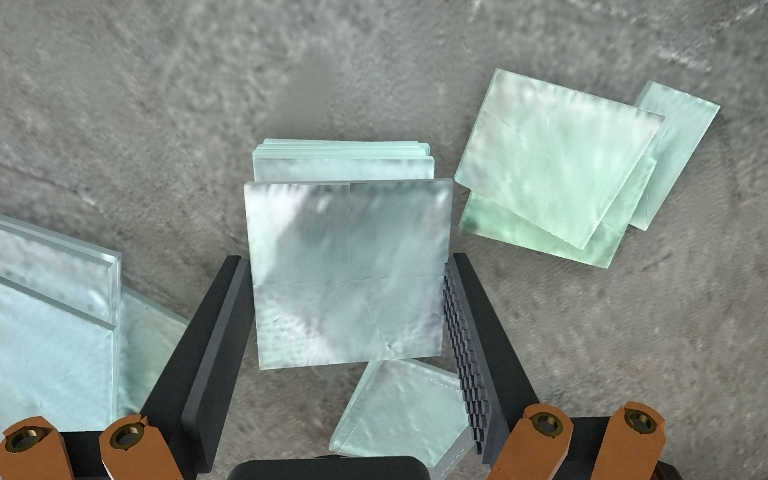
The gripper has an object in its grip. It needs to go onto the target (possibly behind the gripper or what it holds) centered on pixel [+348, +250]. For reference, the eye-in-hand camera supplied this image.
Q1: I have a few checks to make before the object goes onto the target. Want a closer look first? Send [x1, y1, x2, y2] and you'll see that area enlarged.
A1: [220, 100, 540, 420]
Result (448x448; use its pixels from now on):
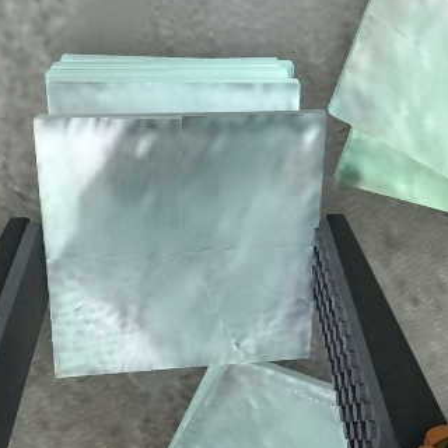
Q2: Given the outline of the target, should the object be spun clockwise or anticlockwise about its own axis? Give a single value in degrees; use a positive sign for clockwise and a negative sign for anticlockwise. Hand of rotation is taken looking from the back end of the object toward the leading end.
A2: 0
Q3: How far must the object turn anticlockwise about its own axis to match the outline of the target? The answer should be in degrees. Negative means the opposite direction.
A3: 0
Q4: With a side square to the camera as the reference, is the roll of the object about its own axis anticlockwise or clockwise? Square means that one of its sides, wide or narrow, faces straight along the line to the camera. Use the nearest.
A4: Anticlockwise
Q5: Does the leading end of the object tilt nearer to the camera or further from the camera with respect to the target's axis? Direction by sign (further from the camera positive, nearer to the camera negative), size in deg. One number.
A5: +5
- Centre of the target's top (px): [179, 211]
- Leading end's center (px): [182, 248]
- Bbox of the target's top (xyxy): [45, 82, 306, 321]
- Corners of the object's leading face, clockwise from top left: [33, 108], [325, 110], [307, 363], [58, 366]
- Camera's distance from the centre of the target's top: 18.2 cm
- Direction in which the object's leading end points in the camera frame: [-0.04, -0.38, 0.92]
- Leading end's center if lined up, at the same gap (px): [179, 247]
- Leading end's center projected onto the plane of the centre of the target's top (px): [182, 211]
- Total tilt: 5 degrees
